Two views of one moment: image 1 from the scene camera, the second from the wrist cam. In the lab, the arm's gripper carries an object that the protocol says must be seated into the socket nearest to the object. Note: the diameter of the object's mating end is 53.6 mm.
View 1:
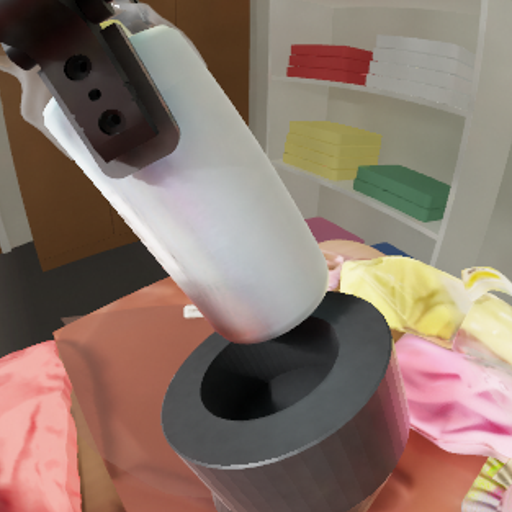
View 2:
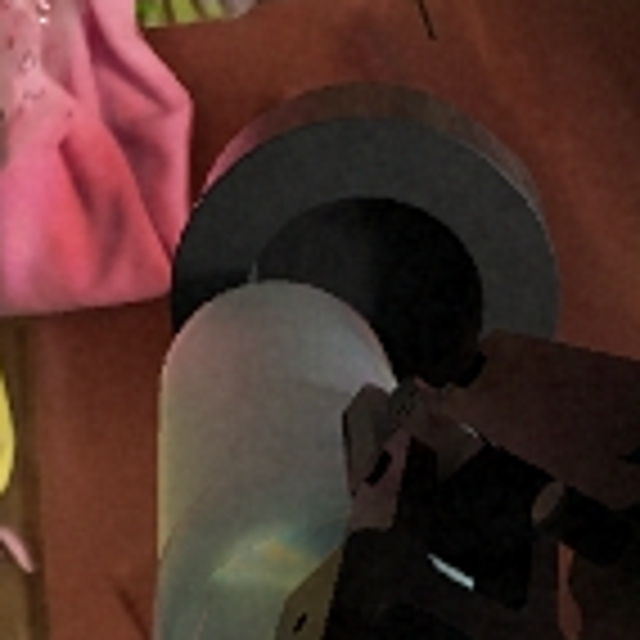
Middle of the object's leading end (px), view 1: x=272, y=298
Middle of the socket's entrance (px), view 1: x=266, y=361
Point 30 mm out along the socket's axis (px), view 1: x=231, y=298
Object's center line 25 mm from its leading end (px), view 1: x=241, y=252
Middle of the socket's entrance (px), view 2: x=365, y=310
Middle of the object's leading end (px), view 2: x=274, y=382
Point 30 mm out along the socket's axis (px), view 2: x=365, y=364
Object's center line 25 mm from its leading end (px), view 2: x=282, y=426
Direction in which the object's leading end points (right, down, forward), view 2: [-0.17, -0.21, 0.96]
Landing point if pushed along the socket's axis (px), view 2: x=277, y=360
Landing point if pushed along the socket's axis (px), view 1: x=283, y=321

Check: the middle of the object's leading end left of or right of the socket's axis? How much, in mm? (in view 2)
20.3 mm left

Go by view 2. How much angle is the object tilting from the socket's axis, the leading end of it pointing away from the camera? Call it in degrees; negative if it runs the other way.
5

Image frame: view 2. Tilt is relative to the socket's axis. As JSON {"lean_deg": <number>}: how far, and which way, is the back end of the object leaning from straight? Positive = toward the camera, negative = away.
{"lean_deg": 5}

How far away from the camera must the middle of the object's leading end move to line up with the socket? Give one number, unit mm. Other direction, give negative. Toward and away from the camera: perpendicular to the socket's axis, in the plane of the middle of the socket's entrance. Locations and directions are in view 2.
-15.4

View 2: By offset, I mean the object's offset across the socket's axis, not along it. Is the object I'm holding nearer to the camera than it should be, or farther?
It's farther than it should be.

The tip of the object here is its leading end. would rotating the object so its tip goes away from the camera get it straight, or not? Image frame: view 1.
no

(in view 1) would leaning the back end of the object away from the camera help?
yes
